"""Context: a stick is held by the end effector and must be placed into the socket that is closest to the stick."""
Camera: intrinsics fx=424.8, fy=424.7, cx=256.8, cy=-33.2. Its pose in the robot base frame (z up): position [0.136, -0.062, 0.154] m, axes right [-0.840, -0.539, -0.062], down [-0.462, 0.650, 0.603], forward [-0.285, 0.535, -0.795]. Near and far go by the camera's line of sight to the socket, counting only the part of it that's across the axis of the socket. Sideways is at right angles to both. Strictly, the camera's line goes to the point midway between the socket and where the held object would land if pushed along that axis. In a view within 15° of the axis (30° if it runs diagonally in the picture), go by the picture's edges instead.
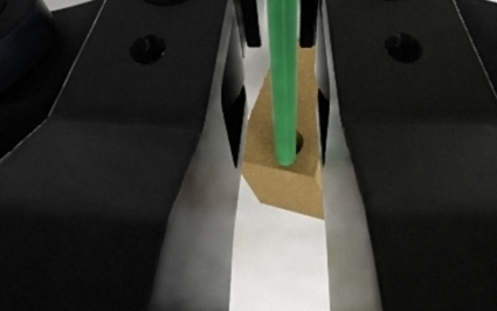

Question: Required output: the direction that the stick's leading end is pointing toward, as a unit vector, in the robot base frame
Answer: [-0.57, 0.81, -0.09]
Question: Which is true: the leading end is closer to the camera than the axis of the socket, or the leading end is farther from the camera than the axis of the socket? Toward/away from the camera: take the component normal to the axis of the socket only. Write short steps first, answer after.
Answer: Leading end at x=285, y=155, socket at x=289, y=143
Gap along the axis ≈ 4.6 mm
Pushed straight in, it lands at x=288, y=161
Its miss has a component of 15.2 px closer to the camera
Scale that way ≈ 2.27 px/mm
Offset = 15.2 / 2.27 = 6.7 mm
Answer: Closer
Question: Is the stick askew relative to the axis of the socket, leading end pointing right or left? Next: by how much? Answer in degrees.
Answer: 11° left
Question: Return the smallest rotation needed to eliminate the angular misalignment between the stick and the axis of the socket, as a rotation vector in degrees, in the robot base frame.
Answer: [3, 4, 15]
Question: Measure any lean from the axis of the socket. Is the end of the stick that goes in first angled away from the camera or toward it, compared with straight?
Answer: away
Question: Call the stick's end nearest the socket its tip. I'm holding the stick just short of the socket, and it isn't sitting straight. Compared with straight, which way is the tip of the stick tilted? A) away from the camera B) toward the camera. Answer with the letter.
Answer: A
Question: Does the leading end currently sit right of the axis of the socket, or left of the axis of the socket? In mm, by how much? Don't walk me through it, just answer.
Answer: 3.5 mm left
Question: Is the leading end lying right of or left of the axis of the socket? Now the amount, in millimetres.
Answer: 3.5 mm left
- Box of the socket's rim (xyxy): [275, 129, 303, 157]
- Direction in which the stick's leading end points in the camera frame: [0.05, 0.74, 0.67]
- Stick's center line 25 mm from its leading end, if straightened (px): x=266, y=118
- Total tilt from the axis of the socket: 16°
